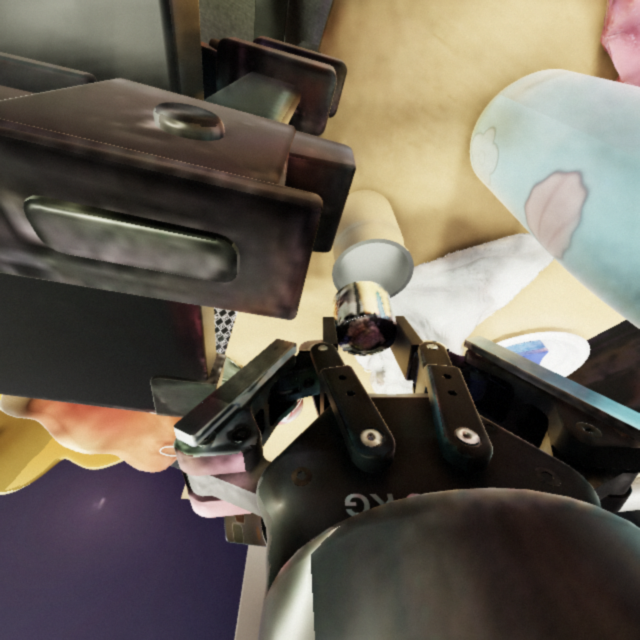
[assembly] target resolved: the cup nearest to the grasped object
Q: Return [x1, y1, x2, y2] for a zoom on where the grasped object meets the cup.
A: [280, 220, 450, 390]
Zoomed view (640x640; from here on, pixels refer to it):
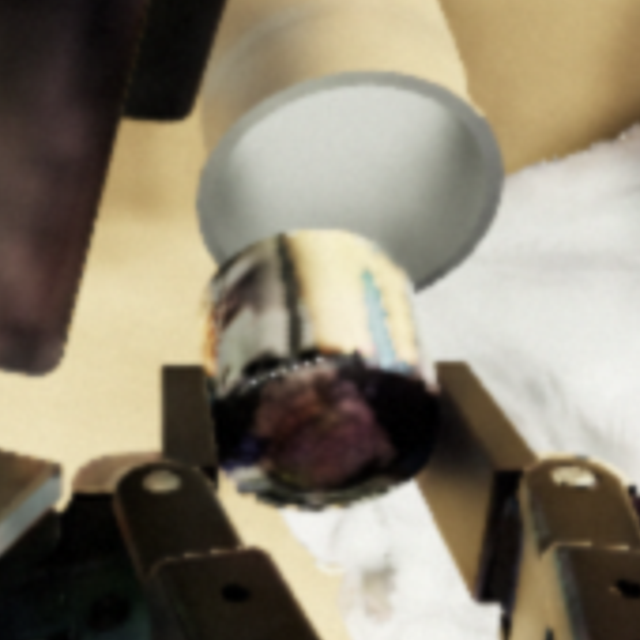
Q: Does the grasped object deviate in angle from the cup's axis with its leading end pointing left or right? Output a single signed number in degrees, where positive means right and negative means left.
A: -1
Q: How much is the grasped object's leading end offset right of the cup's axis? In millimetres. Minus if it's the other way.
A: -10.5
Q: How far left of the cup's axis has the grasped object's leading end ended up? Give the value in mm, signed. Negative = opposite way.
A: 10.5
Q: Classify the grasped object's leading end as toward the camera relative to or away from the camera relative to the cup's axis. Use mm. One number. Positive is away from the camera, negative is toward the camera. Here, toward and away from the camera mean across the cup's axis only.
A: 0.1
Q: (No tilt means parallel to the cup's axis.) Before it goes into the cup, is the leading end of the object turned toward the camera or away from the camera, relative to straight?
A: away
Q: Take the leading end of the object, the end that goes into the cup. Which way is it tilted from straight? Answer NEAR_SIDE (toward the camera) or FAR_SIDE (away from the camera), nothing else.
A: FAR_SIDE
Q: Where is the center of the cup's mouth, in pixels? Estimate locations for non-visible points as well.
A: (347, 203)
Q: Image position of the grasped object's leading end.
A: (304, 313)
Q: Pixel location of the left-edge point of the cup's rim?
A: (213, 225)
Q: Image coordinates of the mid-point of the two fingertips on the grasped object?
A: (311, 415)
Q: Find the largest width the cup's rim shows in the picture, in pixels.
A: 278 px
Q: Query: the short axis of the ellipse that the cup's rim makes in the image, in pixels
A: 211 px
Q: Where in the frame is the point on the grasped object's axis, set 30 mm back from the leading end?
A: (322, 442)
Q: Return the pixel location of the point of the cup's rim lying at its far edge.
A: (358, 299)
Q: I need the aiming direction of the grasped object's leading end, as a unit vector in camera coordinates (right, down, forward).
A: [0.01, -0.70, 0.71]
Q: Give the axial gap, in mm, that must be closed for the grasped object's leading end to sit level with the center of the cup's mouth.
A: 27.7 mm
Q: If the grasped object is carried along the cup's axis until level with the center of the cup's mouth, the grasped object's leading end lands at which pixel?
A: (292, 212)
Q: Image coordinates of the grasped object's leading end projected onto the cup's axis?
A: (364, 304)
